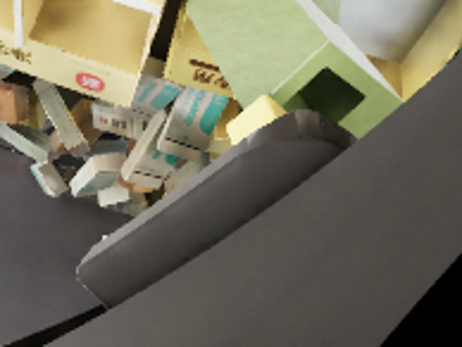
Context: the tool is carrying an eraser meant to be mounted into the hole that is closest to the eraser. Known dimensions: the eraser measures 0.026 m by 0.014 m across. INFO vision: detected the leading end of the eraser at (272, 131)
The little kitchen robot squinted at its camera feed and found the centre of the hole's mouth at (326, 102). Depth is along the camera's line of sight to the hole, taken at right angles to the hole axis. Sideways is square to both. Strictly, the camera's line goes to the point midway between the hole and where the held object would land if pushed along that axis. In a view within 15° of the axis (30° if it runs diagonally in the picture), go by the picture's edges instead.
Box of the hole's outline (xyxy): [279, 65, 367, 133]
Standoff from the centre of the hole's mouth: 0.003 m
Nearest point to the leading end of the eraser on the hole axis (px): (332, 109)
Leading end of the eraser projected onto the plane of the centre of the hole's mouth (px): (267, 123)
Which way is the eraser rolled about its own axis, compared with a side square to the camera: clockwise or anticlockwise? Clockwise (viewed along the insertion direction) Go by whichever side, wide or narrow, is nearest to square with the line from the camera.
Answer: Anticlockwise
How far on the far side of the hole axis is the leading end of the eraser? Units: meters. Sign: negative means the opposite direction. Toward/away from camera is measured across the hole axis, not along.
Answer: -0.008
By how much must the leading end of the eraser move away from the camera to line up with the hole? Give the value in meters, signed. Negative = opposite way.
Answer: 0.008
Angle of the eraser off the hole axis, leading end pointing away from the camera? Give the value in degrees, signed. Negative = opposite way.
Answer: 15
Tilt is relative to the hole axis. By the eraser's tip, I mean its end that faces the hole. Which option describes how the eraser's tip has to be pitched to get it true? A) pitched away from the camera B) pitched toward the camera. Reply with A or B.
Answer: B
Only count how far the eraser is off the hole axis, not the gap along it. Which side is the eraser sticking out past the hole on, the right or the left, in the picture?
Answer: left
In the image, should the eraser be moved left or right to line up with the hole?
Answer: Right
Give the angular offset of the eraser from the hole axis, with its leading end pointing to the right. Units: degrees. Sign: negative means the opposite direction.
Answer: 2
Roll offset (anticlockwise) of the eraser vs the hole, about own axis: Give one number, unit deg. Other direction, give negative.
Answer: -3
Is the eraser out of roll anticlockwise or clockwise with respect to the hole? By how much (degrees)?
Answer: 3° clockwise
